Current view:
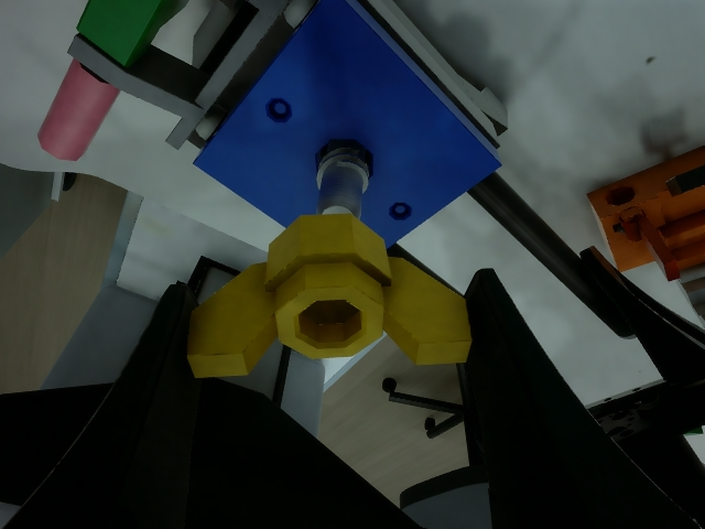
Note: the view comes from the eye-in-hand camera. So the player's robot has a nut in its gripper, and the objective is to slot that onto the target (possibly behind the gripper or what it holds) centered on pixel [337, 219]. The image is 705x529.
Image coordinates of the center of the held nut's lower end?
(327, 258)
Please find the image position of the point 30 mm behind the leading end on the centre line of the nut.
(331, 334)
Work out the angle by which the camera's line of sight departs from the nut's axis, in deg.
40.4 degrees
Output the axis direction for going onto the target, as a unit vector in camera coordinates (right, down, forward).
[0.06, -0.69, 0.72]
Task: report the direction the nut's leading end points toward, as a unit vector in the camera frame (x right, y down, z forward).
[-0.07, -0.66, 0.75]
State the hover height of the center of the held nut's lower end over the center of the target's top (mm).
23.4 mm
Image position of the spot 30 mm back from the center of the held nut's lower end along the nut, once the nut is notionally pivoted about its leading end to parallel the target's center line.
(316, 338)
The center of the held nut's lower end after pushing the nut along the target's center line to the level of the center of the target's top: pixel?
(334, 212)
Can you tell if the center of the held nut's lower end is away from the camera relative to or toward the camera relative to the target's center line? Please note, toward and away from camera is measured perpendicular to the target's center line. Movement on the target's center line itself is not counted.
Toward
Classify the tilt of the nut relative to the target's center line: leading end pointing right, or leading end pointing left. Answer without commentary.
Left
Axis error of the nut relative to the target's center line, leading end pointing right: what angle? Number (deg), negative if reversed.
-7.0
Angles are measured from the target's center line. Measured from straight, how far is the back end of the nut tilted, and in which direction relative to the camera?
3.8°, toward the camera
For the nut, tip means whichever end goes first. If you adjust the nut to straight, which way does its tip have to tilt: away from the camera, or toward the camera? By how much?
Toward the camera, 3.8 degrees
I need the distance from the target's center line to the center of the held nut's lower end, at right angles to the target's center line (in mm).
3.2 mm
